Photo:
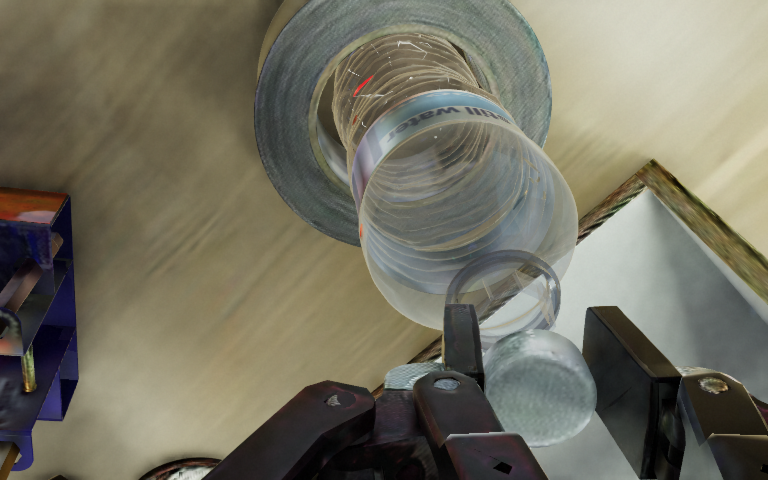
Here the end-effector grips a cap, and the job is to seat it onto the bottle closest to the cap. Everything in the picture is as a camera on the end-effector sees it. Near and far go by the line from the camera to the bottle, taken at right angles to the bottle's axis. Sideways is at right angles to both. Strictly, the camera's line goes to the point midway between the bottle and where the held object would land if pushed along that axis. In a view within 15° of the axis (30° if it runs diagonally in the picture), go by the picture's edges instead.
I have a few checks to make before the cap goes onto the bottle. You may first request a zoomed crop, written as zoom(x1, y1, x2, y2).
zoom(440, 260, 650, 470)
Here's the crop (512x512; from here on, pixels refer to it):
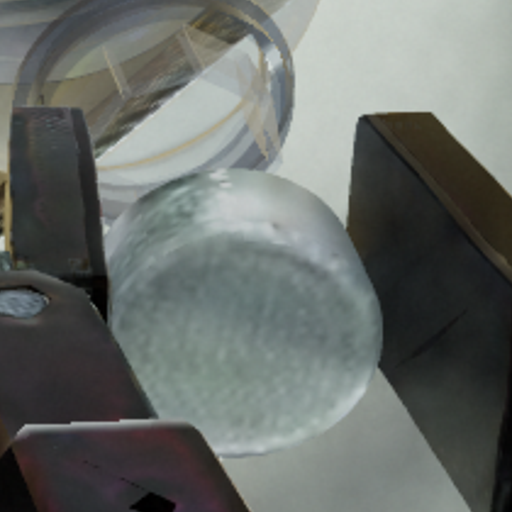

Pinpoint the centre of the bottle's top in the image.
(177, 158)

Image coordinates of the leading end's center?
(222, 283)

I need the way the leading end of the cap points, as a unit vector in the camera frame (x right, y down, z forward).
[0.00, -0.44, 0.90]

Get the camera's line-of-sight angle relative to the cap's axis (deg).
38°

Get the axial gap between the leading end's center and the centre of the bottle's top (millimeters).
8 mm

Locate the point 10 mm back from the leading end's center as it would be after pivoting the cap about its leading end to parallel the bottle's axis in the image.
(254, 356)

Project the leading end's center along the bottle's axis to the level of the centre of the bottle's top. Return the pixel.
(197, 229)

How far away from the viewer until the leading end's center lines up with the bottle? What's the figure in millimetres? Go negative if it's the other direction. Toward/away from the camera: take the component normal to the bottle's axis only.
-9

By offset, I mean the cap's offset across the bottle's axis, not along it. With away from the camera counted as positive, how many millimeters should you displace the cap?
-9 mm

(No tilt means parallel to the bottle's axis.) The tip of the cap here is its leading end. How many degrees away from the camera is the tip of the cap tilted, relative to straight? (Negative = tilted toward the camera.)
6°

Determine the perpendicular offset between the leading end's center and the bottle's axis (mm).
9 mm
